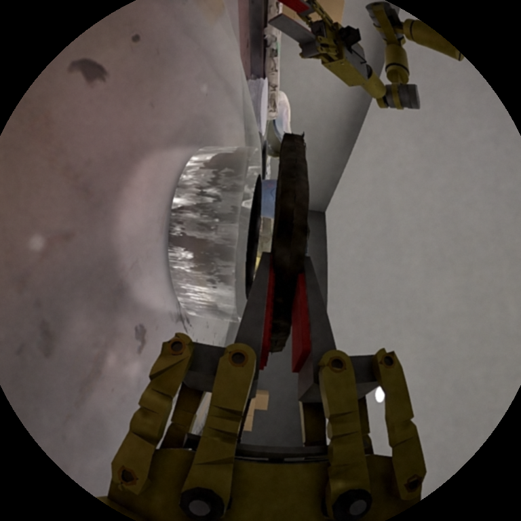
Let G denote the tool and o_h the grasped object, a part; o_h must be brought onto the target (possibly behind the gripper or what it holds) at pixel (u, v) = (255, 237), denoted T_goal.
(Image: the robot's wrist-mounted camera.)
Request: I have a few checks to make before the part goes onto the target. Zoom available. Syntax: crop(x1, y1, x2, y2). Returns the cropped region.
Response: crop(130, 80, 450, 400)
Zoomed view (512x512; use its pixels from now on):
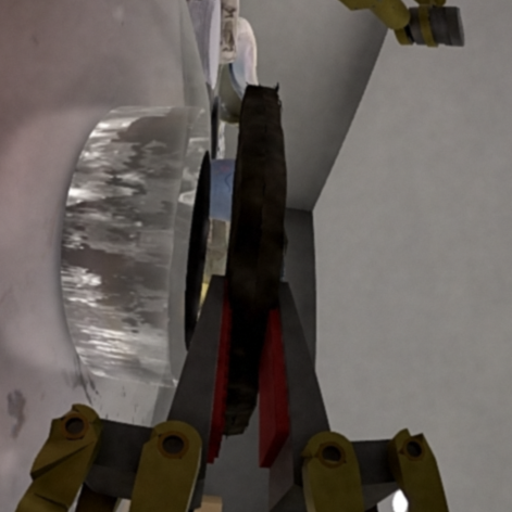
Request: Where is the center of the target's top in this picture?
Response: [200, 251]
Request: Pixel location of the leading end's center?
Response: [225, 265]
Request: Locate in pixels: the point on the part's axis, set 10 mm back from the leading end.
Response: [241, 266]
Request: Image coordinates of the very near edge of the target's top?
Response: [189, 247]
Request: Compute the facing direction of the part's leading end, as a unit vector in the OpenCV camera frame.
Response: [-0.99, -0.10, 0.04]
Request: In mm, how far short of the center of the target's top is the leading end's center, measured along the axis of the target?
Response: 17.4 mm
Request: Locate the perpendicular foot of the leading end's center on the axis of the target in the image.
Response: [226, 253]
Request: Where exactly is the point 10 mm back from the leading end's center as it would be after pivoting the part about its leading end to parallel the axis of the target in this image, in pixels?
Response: [241, 266]
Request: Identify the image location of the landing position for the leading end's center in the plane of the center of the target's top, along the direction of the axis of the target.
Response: [196, 262]
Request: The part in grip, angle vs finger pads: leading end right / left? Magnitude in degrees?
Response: 90° left
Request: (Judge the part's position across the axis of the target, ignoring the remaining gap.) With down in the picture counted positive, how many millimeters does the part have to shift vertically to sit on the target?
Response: -7.2 mm
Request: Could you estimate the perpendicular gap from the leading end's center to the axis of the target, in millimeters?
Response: 21.6
